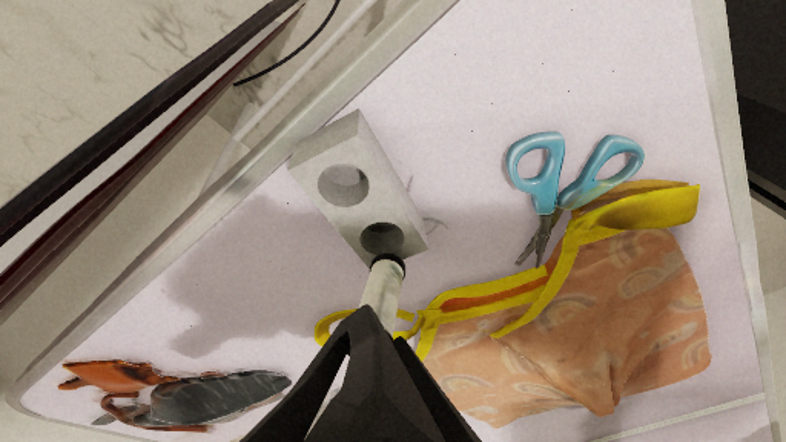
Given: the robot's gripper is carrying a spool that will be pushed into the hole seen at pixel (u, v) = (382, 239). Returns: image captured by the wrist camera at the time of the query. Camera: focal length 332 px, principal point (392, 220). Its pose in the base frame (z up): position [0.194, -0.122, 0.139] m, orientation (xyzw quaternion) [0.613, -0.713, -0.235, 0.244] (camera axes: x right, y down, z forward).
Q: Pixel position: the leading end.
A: (388, 267)

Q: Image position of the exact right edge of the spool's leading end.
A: (406, 268)

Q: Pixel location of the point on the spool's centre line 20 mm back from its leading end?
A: (382, 293)

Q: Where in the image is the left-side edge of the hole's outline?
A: (359, 240)

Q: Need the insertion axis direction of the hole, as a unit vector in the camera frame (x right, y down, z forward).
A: [-0.06, -0.63, 0.77]

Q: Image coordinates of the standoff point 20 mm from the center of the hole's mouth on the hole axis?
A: (383, 269)

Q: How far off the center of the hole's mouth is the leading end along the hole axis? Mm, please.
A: 5.4 mm

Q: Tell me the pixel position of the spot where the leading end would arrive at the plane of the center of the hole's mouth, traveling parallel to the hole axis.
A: (387, 259)

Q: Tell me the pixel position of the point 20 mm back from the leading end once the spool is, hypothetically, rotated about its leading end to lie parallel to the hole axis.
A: (390, 299)

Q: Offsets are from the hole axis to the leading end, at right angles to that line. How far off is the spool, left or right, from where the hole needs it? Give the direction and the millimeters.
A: 2.3 mm right

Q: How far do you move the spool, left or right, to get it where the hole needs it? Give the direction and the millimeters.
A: 2.3 mm left

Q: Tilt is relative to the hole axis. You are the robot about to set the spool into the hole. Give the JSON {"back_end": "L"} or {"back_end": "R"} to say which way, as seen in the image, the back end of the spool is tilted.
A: {"back_end": "L"}

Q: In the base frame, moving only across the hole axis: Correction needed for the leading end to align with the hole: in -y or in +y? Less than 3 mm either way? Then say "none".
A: none

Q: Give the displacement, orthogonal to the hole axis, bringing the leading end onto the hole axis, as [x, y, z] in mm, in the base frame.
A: [15.2, 0.7, 0.0]

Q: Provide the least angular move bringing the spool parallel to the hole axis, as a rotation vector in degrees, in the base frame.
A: [9, -12, 0]

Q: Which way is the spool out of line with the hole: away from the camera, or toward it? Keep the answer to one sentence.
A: It is out of line away from the camera.

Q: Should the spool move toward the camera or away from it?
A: toward

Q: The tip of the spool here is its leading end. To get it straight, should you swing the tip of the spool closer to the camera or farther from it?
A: closer

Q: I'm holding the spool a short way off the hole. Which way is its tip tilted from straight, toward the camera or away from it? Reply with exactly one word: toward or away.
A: away
